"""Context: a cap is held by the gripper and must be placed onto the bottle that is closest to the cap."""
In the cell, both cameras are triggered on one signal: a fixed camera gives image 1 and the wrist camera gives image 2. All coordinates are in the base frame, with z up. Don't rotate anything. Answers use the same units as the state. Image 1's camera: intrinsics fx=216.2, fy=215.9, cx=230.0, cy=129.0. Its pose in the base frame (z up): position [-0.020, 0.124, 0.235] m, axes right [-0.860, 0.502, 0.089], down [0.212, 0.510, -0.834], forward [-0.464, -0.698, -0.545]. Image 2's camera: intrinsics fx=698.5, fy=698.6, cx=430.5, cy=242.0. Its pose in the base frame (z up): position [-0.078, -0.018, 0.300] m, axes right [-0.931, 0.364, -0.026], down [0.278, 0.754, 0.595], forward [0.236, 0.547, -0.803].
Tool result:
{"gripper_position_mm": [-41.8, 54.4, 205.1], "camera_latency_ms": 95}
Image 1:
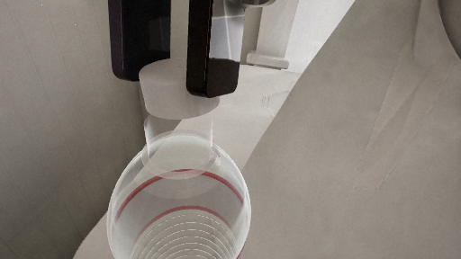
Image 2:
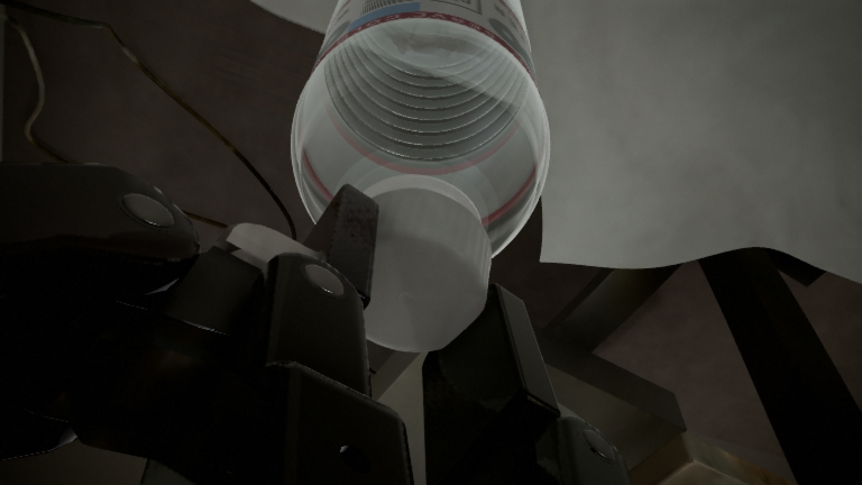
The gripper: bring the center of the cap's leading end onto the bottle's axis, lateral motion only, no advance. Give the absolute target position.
[-37.5, 61.7, 205.1]
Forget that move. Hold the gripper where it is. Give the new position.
[-41.8, 54.4, 205.1]
